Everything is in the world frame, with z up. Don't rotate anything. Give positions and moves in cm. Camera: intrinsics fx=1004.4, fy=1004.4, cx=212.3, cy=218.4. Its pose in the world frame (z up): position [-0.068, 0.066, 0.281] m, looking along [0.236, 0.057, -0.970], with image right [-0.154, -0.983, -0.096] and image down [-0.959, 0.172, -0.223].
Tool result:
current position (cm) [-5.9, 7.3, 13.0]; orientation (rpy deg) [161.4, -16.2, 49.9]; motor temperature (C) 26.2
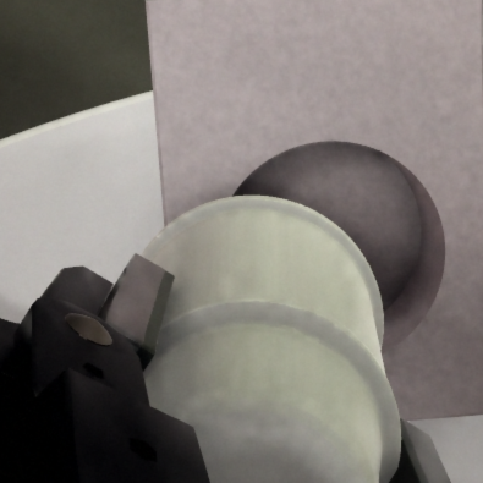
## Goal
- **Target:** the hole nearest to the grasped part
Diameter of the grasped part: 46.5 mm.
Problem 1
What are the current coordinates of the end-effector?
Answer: [-5.9, 7.3, 13.0]
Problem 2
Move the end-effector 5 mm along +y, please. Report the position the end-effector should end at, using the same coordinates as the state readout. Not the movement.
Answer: [-5.9, 7.8, 13.0]
